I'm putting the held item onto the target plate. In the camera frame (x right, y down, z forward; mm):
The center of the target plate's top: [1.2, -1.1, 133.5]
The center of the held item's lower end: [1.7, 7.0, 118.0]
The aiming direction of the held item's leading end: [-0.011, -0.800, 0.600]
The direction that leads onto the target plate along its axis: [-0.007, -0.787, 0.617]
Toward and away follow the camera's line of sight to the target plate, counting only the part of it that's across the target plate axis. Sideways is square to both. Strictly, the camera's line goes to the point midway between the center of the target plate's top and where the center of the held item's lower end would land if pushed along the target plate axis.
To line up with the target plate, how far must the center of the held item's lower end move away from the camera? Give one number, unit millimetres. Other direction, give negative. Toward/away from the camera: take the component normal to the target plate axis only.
7.2
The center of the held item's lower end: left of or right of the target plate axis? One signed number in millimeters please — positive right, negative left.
0.5
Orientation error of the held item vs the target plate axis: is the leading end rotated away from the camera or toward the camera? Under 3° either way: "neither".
neither
